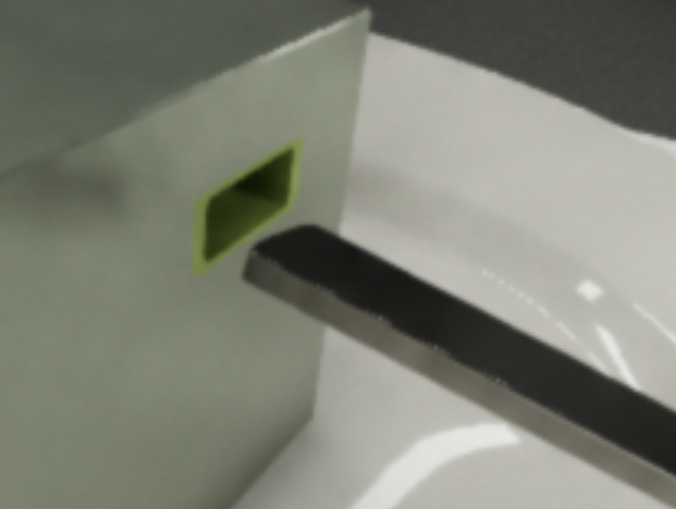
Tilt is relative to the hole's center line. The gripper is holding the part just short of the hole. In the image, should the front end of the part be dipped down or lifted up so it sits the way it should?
down
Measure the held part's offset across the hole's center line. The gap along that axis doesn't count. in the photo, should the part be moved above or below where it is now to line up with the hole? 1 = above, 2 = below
1
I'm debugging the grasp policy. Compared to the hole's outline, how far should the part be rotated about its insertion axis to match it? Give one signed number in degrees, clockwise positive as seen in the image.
-10°
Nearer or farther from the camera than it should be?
nearer
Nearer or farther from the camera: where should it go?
farther
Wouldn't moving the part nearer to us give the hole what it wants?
No
